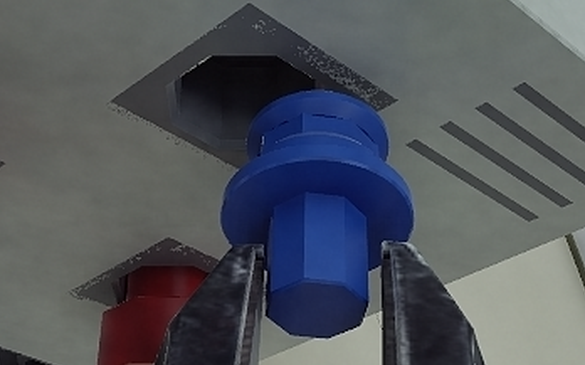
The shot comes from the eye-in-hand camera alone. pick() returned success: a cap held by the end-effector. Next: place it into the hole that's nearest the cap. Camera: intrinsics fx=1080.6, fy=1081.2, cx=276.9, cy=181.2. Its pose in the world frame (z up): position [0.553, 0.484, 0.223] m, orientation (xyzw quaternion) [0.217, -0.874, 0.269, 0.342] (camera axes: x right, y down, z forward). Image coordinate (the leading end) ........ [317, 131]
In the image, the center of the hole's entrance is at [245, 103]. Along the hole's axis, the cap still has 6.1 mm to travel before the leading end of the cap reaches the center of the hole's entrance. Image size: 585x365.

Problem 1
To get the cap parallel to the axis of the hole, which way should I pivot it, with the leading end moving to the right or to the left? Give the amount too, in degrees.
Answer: Left, 1°
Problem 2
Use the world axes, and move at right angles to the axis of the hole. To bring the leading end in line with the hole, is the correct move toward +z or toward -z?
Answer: -z
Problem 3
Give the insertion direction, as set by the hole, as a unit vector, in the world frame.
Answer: [0.21, -0.98, -0.06]
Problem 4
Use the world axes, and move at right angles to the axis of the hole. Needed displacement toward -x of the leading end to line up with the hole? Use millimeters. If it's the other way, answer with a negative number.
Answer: -4.7
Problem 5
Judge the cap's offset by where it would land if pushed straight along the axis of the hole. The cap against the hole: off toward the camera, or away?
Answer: toward the camera
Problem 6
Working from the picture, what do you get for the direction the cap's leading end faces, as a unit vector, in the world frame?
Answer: [0.08, -0.98, -0.15]
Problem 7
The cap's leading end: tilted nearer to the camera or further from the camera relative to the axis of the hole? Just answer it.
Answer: Further
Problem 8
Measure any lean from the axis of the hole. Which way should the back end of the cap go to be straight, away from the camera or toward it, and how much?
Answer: Away from the camera, 9 degrees.
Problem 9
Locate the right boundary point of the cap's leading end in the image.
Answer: [384, 132]
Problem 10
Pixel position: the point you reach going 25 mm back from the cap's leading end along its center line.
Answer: [316, 289]
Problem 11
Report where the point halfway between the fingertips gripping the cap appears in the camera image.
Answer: [313, 255]
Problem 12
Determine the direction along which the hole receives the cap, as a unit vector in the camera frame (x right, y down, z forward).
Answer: [0.00, -0.84, 0.54]
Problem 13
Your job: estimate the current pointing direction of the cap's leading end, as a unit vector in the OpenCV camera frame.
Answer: [0.03, -0.74, 0.67]
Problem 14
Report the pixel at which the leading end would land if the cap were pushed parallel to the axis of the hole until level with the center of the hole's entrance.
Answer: [316, 93]
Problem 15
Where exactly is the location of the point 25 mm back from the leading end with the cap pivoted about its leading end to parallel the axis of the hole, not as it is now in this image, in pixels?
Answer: [320, 307]
